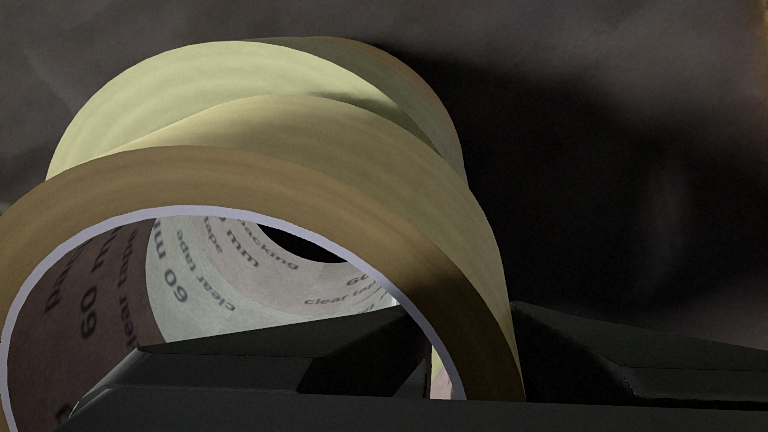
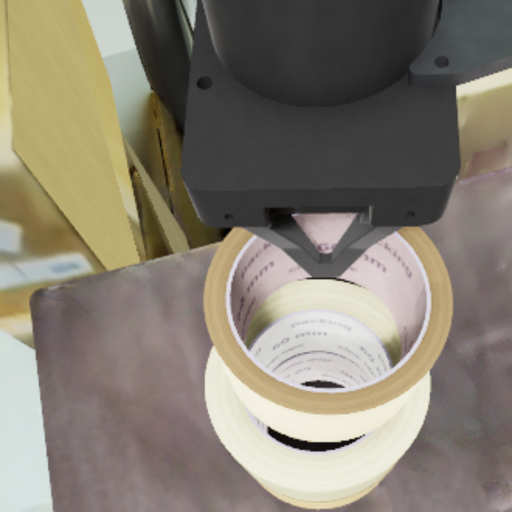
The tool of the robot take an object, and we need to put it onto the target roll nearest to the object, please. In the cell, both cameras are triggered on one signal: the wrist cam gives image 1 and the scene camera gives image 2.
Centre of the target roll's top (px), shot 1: (251, 274)
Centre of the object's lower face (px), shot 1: (299, 298)
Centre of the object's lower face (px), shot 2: (323, 345)
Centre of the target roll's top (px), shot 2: (316, 378)
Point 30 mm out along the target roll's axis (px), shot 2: (315, 353)
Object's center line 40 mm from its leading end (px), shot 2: (327, 303)
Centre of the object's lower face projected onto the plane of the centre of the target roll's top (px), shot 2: (323, 352)
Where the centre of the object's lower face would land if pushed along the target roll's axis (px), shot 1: (306, 285)

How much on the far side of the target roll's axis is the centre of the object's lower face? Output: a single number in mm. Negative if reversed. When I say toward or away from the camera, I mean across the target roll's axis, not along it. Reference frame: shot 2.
+13.9

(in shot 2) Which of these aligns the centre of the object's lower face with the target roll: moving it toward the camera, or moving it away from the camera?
Toward

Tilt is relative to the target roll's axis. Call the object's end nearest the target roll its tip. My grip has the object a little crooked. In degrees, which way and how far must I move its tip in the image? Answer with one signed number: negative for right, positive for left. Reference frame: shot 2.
-2.4°

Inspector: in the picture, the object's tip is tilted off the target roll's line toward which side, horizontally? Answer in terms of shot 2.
Left

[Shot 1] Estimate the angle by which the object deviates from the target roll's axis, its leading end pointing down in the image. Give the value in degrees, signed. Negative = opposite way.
-2.4

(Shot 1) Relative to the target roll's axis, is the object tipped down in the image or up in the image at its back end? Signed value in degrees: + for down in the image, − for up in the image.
+2.4
